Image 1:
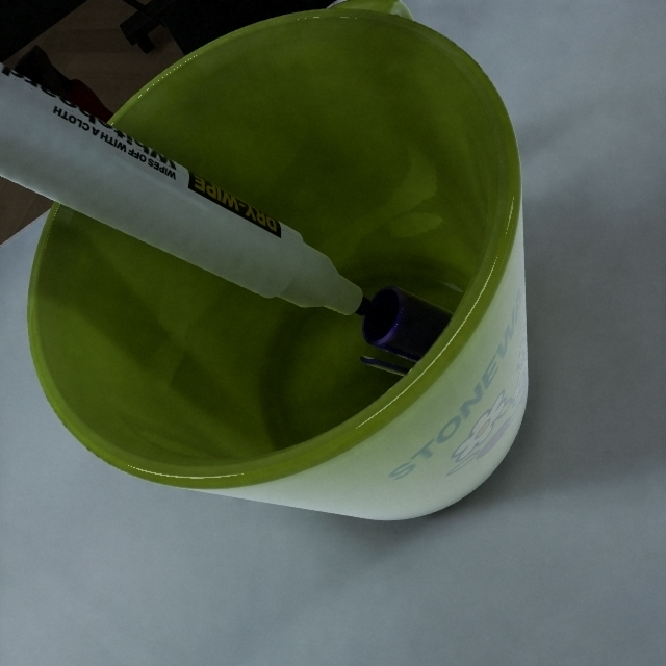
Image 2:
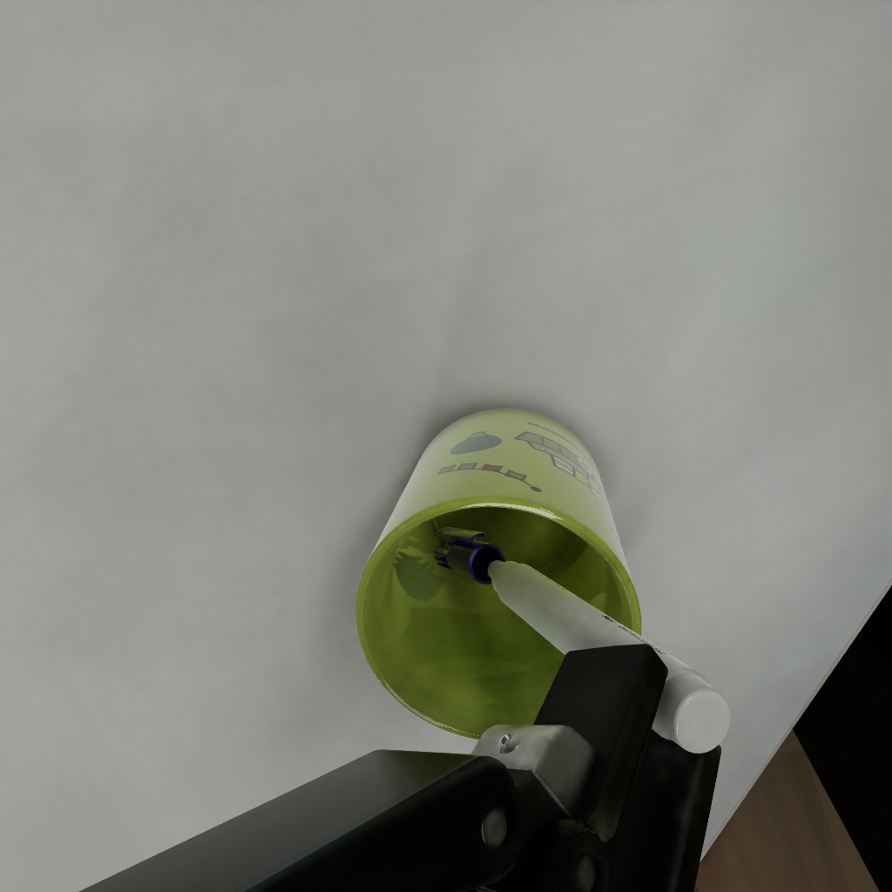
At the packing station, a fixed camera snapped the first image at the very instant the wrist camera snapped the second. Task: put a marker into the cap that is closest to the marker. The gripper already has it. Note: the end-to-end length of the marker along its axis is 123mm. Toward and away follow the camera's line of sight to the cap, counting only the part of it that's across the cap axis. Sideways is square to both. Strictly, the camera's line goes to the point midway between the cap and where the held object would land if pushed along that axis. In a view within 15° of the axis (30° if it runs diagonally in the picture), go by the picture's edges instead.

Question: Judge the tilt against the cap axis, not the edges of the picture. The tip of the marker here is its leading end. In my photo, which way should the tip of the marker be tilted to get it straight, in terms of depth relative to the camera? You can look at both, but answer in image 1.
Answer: Toward the camera

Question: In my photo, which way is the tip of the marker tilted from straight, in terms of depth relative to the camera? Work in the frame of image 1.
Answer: Away from the camera

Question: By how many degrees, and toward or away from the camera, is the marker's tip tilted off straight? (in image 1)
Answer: 8 degrees, away from the camera.

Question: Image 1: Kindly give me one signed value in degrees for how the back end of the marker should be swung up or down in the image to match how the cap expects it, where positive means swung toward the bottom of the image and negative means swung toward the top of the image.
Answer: +3°

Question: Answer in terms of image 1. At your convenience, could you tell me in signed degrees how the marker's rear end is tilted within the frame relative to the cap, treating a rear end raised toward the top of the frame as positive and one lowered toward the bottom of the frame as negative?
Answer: +3°
